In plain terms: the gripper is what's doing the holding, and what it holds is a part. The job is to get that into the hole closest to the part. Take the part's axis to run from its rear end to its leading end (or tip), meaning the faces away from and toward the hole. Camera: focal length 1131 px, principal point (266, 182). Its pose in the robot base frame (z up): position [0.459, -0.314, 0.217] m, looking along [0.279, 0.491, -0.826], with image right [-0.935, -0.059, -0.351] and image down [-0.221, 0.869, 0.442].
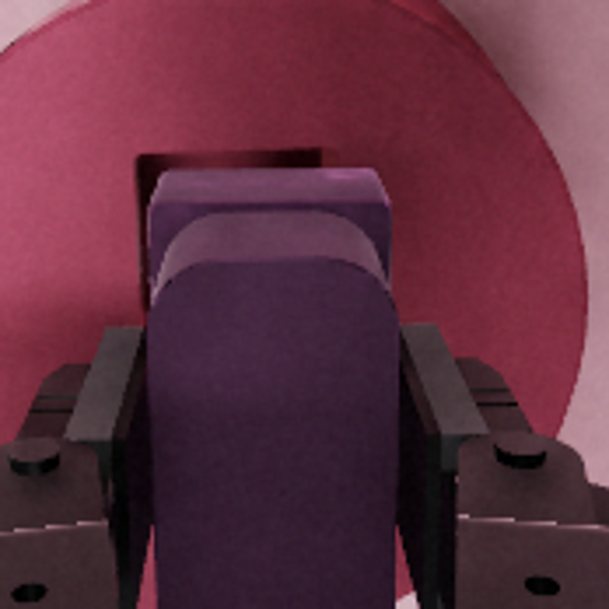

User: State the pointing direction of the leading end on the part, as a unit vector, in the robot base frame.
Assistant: [0.33, 0.28, -0.90]

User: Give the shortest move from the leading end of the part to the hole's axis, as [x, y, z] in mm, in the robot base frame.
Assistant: [1.4, 5.4, 2.3]

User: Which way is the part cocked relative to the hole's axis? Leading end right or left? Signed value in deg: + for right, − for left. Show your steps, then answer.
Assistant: Leading end at (270, 373)
30 mm back along its center line: (273, 468)
If it were straight, that would be at (293, 472)
The difference has a component of 19.3 px left
At about 8.1 px/mm, that's 19.3 / 8.1 = 2.4 mm
Its rear end leans asin(2.4 / 30) = 5° that way, so its leading end points right
Final answer: 5

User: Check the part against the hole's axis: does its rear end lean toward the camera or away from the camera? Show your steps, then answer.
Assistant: If it were straight, the part would be seen about 24° from end-on
It's seen about 23° from end-on
Its rear end leans 24 - 23 = 1° toward the camera, so its leading end points away from the camera
Final answer: Toward

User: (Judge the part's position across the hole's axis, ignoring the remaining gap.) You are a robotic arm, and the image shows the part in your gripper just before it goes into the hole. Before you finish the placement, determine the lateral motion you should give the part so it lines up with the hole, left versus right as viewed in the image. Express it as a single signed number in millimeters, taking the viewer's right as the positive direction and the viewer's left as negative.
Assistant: -3.4 mm

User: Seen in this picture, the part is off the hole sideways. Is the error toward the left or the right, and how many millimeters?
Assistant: Toward the right, 3.4 mm

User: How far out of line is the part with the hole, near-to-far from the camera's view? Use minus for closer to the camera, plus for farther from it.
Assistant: -4.9 mm

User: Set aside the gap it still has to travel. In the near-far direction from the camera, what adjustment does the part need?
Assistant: Move it farther from the camera.

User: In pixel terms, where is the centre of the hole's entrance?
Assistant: (240, 334)

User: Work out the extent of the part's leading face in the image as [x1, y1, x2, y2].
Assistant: [158, 167, 378, 563]

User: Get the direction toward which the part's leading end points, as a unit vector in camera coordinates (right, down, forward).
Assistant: [-0.01, -0.23, 0.97]

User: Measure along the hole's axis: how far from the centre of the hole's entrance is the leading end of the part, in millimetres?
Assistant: 29.7 mm

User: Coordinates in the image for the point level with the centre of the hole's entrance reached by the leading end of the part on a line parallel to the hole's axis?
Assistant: (254, 304)
